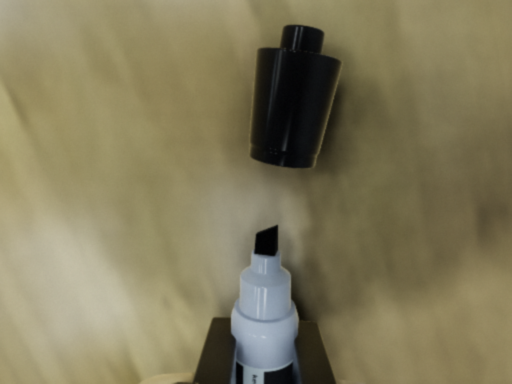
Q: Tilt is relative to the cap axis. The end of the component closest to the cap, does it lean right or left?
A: It leans left.
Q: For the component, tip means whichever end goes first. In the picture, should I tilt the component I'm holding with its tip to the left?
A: No
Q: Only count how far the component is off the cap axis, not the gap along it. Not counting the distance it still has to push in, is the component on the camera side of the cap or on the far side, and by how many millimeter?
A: On the camera side, 3 mm.
